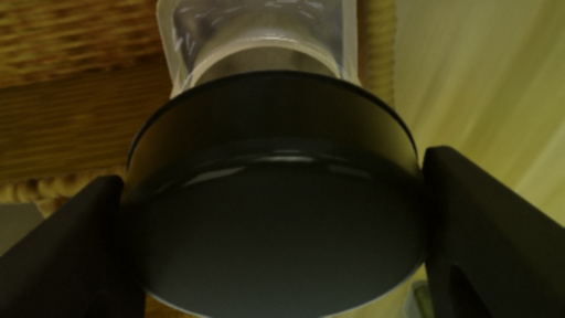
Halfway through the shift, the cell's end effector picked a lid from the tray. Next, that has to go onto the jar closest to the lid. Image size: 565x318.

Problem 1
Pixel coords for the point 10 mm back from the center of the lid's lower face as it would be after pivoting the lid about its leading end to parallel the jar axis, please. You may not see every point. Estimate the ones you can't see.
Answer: (277, 235)

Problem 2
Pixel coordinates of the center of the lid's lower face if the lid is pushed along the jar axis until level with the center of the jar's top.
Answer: (269, 120)

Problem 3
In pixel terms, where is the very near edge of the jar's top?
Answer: (262, 30)

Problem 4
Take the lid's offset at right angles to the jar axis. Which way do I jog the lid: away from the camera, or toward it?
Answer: away

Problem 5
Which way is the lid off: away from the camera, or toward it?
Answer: toward

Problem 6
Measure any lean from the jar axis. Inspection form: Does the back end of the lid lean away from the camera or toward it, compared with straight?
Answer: The back end leans 8° away from the camera.

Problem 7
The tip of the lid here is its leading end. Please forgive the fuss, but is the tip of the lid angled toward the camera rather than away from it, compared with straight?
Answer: Yes

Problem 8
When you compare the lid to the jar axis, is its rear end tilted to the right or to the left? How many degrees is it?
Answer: left, 1 deg

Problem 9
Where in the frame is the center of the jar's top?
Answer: (268, 126)

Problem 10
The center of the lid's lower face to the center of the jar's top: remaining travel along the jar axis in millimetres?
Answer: 18.3 mm

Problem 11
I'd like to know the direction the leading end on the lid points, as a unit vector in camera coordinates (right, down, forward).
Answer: [-0.05, -0.73, 0.68]

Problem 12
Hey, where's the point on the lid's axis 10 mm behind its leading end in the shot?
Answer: (276, 241)

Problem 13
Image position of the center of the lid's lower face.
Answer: (274, 185)
